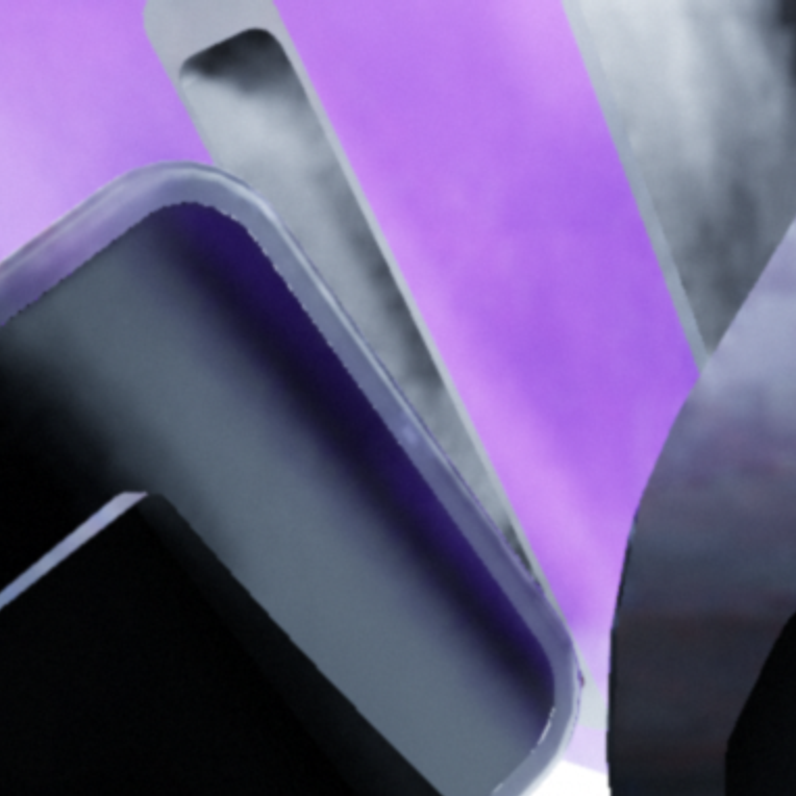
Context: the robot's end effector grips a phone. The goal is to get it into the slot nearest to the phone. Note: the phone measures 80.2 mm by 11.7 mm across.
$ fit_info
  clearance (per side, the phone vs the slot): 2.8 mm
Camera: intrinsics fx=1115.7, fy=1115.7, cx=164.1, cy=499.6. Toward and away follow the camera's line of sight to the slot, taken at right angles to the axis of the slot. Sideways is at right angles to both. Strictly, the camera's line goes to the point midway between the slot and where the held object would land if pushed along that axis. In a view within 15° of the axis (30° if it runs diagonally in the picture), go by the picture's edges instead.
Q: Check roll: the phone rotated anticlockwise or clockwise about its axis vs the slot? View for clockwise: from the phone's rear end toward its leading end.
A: anticlockwise
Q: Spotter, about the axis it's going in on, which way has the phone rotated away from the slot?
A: Counterclockwise
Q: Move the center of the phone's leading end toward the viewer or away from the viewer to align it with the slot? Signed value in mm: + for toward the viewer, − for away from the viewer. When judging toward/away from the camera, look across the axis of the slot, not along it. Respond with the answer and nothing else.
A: -0.6
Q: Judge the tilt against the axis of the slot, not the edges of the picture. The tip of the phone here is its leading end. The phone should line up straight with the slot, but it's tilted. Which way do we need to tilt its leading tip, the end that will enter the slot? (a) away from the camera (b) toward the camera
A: a
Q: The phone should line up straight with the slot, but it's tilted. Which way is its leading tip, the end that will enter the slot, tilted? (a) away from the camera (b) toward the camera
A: b
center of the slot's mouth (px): [396, 402]
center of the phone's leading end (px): [406, 426]
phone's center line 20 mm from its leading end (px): [279, 541]
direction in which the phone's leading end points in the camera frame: [0.74, -0.62, 0.26]
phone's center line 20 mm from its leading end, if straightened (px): [288, 539]
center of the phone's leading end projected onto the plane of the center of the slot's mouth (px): [416, 417]
